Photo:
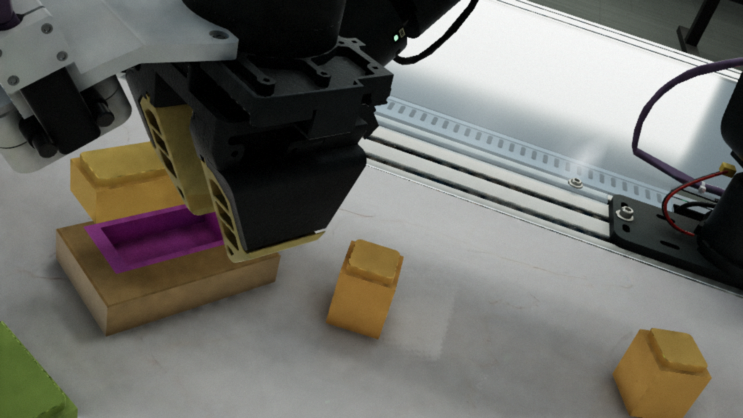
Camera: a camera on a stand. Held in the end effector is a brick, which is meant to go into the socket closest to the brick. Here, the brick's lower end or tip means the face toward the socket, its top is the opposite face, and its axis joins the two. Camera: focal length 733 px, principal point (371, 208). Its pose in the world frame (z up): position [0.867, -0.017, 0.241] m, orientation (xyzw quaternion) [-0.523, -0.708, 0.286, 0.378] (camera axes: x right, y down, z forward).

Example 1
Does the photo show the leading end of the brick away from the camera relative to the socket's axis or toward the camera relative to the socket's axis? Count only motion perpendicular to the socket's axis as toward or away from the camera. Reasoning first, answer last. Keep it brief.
Lower end at (142, 194), socket at (170, 232)
Gap along the axis ≈ 32.0 mm
Pushed straight in, it lands at (138, 241)
Its miss has a component of 11.5 px toward the camera
Scale that way ≈ 1.11 px/mm
Offset = 11.5 / 1.11 = 10.4 mm
Answer: toward
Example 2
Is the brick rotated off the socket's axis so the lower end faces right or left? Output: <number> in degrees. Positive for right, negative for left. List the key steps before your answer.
Lower end at (142, 194)
20 mm back along its center line: (144, 162)
If it were straight, that would be at (144, 162)
The difference has a component of 0.3 px left
At about 2.03 px/mm, that's 0.3 / 2.03 = 0.1 mm
Its top leans asin(0.1 / 20) = 0° that way
Answer: 0
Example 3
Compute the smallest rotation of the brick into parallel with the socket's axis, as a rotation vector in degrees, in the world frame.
[-1, 1, 0]
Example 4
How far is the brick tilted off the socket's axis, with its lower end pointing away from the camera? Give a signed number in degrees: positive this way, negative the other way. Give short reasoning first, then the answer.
Lower end at (142, 194)
20 mm back along its center line: (144, 162)
If it were straight, that would be at (144, 162)
The difference has a component of 0.5 px away from the camera
At about 1.06 px/mm, that's 0.5 / 1.06 = 0.5 mm
Its top leans asin(0.5 / 20) = 1° that way, so its lower end points toward the camera
Answer: -1
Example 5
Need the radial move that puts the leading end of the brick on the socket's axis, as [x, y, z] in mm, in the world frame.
[-15.5, 11.9, 0.0]
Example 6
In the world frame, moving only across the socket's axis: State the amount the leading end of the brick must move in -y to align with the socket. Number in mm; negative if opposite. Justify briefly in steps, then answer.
Move right ≈ 16.5 mm, along [-0.35, 0.94, 0.00]
Move away from the camera ≈ 10.4 mm, along [-0.94, -0.35, 0.00]
y: 16.5 × 0.94 + 10.4 × -0.35 = 11.9 mm
Answer: -11.9
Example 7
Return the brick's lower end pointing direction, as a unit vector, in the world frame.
[0.02, 0.01, -1.00]
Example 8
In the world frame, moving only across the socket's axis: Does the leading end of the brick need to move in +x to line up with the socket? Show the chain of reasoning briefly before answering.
Move right ≈ 16.5 mm, along [-0.35, 0.94, 0.00]
Move away from the camera ≈ 10.4 mm, along [-0.94, -0.35, 0.00]
x: 16.5 × -0.35 + 10.4 × -0.94 = -15.6 mm
Answer: no
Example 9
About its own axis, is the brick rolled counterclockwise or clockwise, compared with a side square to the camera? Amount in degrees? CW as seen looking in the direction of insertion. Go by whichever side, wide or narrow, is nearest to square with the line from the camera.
counterclockwise, 27°
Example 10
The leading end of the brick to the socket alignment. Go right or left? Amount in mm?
right, 16.5 mm
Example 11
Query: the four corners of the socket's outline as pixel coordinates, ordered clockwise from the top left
(100, 227), (207, 203), (236, 236), (127, 265)
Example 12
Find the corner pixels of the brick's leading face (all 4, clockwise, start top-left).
(69, 190), (182, 168), (210, 198), (95, 224)
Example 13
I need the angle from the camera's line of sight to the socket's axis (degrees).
52°
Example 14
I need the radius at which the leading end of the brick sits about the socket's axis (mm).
19.5 mm
